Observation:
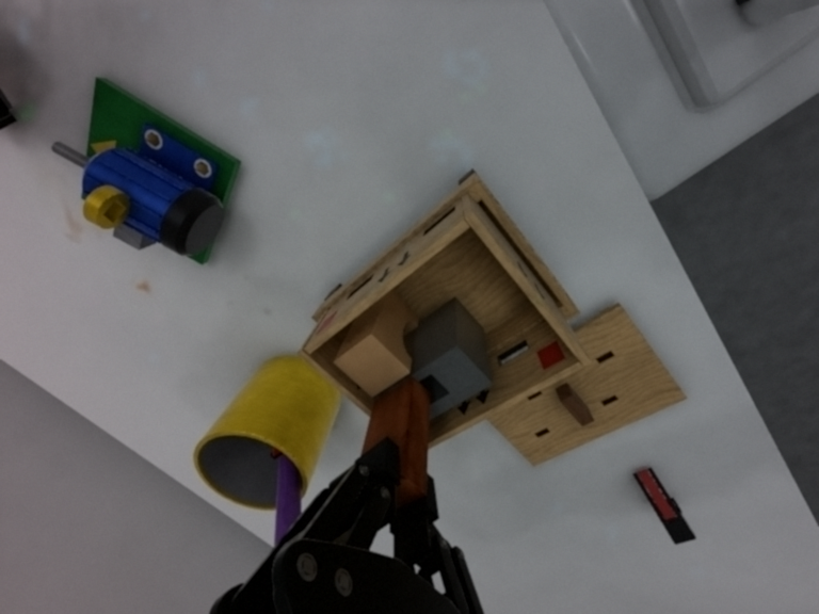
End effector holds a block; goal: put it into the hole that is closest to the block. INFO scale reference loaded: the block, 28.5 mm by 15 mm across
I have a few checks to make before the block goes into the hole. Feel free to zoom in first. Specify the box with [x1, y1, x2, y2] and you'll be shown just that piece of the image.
[310, 310, 460, 460]
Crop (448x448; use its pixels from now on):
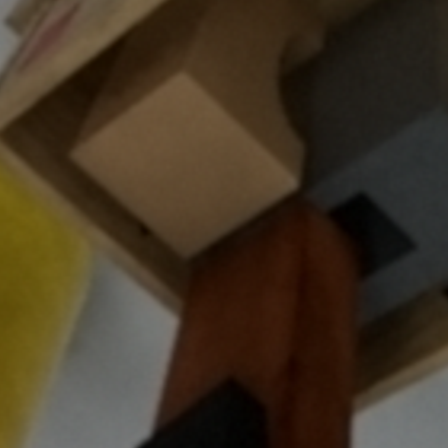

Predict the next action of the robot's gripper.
Shift the block 9.5 mm right and 1.4 mm to the near side. Then slide it straight in.
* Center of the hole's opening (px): (328, 257)
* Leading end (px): (274, 259)
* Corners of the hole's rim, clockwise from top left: (238, 267), (362, 189), (420, 247), (296, 319)
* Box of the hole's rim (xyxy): [238, 189, 420, 319]
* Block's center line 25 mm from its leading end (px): (258, 365)
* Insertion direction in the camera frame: [0.10, -0.46, 0.88]
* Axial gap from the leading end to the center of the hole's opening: 1.1 mm
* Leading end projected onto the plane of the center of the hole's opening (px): (275, 255)
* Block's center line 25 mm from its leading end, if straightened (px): (255, 366)
